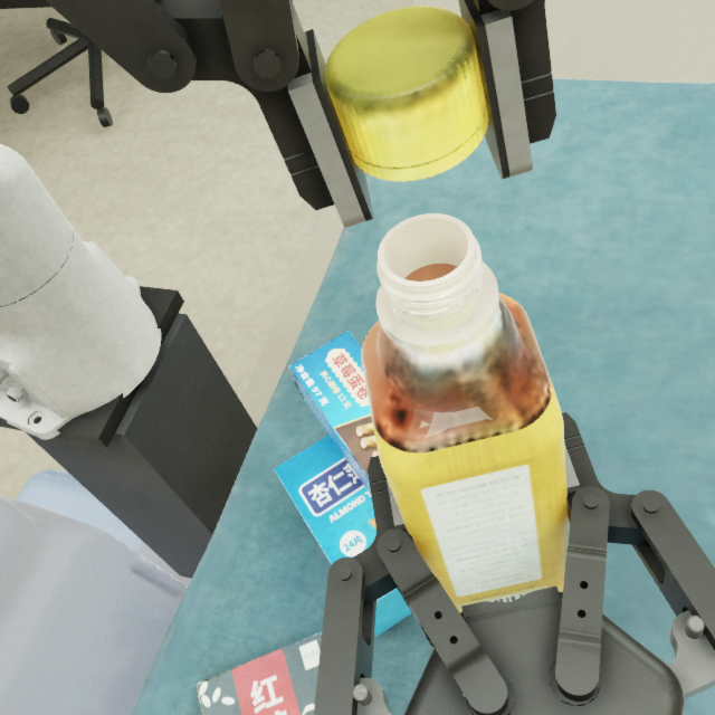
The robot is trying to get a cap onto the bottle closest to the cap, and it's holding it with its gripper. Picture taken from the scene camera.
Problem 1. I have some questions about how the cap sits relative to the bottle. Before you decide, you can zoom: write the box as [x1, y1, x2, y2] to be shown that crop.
[220, 0, 620, 400]
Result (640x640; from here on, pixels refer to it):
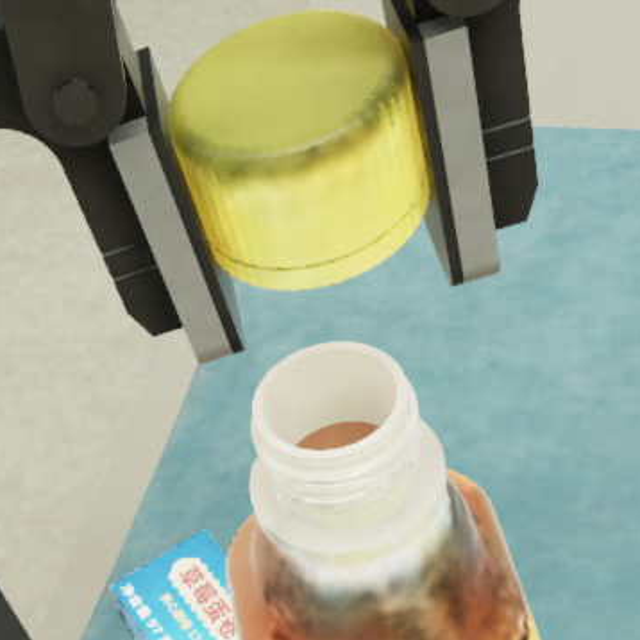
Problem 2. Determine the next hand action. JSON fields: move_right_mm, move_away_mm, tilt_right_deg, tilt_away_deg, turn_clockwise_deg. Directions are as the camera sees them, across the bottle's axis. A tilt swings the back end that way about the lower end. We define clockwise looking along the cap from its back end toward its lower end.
{"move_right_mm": -3.8, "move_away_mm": -0.6, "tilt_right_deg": 3, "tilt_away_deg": 0, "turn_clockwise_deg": 0}
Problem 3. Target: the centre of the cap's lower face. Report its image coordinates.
(317, 212)
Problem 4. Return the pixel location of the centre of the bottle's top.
(328, 397)
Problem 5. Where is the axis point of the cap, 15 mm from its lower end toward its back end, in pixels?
(292, 121)
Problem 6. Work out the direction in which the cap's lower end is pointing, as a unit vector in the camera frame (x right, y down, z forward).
[0.27, 0.56, 0.78]
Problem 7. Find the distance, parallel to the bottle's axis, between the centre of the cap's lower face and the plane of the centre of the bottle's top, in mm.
35.2 mm
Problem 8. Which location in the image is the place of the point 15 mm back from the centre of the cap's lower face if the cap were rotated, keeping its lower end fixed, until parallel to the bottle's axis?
(298, 118)
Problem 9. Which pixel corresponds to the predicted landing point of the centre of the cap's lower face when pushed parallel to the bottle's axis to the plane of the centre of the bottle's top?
(352, 390)
